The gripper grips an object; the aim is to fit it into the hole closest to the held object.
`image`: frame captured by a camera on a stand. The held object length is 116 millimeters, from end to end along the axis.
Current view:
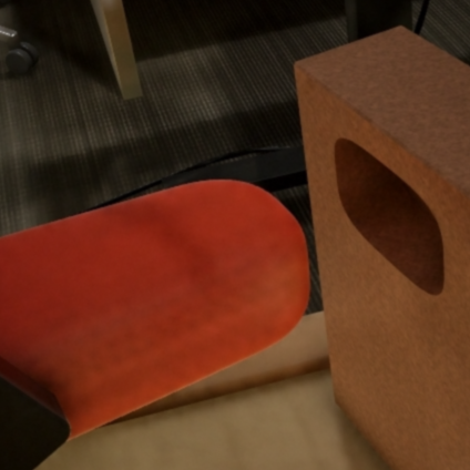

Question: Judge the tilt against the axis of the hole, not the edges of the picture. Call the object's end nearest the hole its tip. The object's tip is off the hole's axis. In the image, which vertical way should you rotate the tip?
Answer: Up
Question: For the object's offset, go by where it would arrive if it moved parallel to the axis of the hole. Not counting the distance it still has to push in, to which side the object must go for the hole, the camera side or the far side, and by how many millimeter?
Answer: To the far side, 1.5 mm.
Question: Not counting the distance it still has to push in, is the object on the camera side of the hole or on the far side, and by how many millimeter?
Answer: On the camera side, 1.5 mm.
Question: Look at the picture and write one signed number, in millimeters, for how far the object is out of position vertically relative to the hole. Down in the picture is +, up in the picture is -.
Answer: -2.3 mm
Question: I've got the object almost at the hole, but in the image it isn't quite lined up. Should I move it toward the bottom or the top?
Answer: bottom
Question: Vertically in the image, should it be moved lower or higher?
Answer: Lower
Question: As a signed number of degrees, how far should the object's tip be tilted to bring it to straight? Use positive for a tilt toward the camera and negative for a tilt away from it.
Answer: +1.6°
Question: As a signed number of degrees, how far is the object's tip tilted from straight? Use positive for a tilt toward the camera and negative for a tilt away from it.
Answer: -1.6°
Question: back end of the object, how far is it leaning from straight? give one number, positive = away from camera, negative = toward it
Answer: -1.6°
